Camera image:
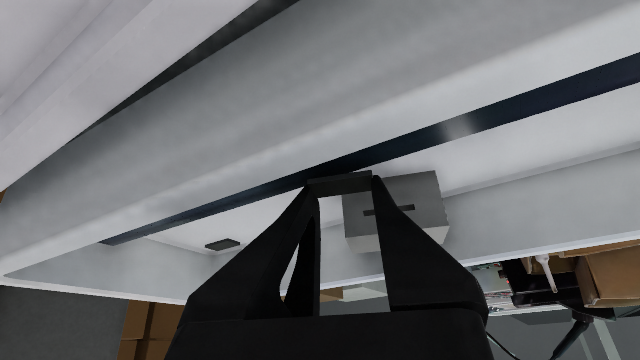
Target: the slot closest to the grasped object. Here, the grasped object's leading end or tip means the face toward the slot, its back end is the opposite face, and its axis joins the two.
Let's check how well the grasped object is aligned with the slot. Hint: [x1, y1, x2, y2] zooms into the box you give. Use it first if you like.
[220, 80, 450, 310]
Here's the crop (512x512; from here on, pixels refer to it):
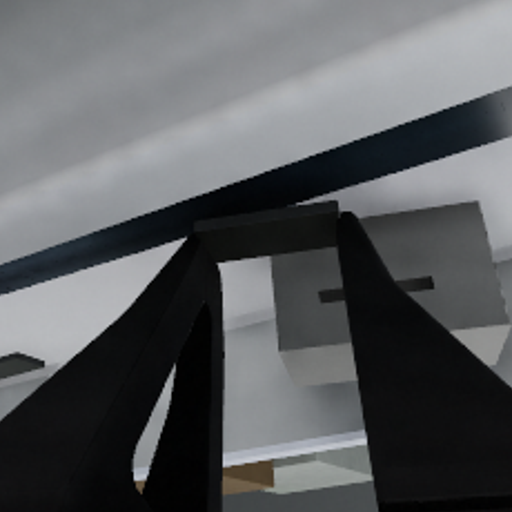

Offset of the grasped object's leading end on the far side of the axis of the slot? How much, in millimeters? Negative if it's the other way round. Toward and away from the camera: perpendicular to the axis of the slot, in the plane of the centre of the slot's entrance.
-2.8

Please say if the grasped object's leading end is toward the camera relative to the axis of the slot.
yes

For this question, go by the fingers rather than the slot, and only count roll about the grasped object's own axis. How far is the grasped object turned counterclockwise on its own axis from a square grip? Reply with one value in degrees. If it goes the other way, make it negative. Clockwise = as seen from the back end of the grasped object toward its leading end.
+1
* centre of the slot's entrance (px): (375, 290)
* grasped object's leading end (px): (277, 249)
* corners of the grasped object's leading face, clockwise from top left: (212, 253), (344, 234), (345, 245), (212, 264)
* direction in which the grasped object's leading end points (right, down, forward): [0.23, 0.46, 0.86]
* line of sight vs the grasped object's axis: 27°
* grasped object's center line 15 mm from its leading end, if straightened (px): (266, 216)
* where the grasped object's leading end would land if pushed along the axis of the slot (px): (299, 314)
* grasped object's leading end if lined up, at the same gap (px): (369, 219)
